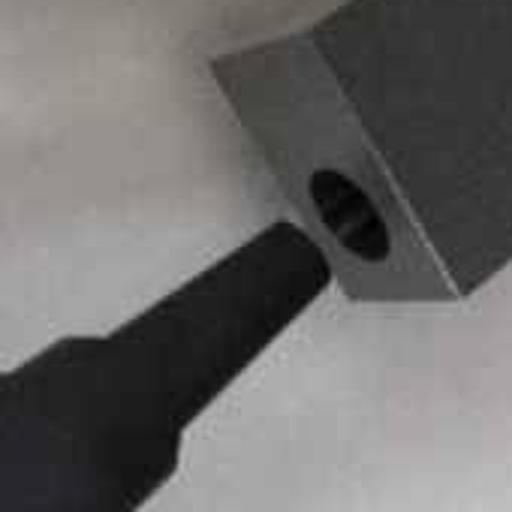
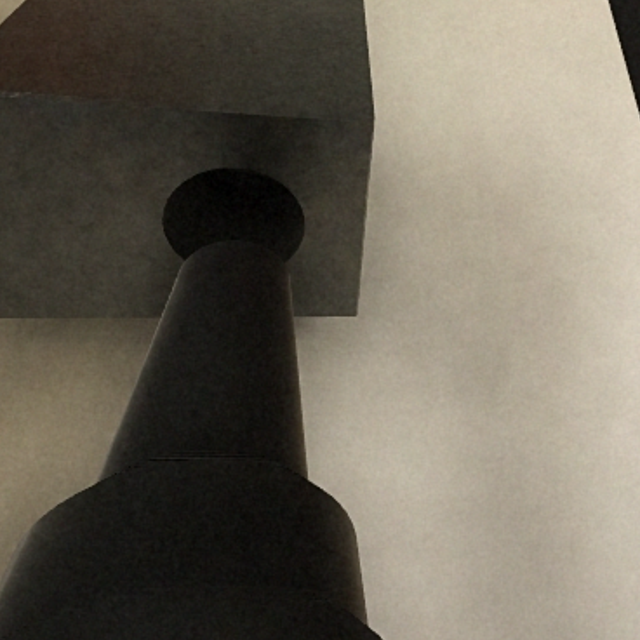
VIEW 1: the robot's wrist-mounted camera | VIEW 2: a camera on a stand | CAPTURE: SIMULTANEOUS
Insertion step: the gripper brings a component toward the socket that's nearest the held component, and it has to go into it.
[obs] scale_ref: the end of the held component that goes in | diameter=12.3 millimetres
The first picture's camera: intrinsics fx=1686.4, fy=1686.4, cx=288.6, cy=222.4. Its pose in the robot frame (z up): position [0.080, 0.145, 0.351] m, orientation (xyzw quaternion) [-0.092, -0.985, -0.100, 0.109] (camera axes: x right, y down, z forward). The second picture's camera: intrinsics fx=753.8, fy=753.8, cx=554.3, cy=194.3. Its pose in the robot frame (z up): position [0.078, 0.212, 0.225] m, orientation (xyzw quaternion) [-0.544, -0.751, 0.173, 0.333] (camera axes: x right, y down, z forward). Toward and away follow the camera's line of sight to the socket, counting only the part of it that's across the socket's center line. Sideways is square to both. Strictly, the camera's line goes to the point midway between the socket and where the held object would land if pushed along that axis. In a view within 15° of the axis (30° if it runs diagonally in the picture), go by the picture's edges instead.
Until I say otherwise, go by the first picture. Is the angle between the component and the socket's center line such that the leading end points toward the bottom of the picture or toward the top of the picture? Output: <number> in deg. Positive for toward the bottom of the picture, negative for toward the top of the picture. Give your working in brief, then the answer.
Leading end at (301, 254)
30 mm back along its center line: (114, 405)
If it were straight, that would be at (111, 401)
The difference has a component of 5.4 px toward the bottom of the picture
At about 8.84 px/mm, that's 5.4 / 8.84 = 0.6 mm
Its rear end leans asin(0.6 / 30) = 1° that way, so its leading end points toward the top of the picture
So: -1
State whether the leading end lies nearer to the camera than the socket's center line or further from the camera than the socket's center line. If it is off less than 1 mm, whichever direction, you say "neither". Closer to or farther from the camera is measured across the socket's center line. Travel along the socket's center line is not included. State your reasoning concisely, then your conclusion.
The first picture: leading end at (301, 254), socket at (349, 215)
The second picture: leading end at (235, 282), socket at (235, 225)
Let g be the gap along the axis, d the offset away from the first picture's camera, and s the offset downward in the first picture
s ≈ 0.2 mm
In the first picture it looks 7.3 mm out along the axis: 0.89 g + 0.45 d = 7.3
In the second picture it looks 5.4 mm out along the axis: 0.57 g + 0.75 d - 0.34 s = 5.4
Solving: g = 7.3 mm, d = 1.7 mm
So: Further
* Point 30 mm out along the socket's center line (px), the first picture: (162, 359)
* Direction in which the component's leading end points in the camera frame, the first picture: [0.71, -0.56, 0.42]
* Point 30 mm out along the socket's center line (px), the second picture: (189, 465)
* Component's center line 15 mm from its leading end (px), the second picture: (218, 399)
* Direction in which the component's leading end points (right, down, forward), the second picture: [-0.26, -0.53, 0.81]
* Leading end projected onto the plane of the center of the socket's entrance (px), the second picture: (242, 238)
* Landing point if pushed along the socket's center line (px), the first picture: (345, 220)
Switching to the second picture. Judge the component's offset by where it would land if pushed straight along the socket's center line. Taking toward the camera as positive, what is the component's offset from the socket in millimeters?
-1.5 mm
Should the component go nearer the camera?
Yes
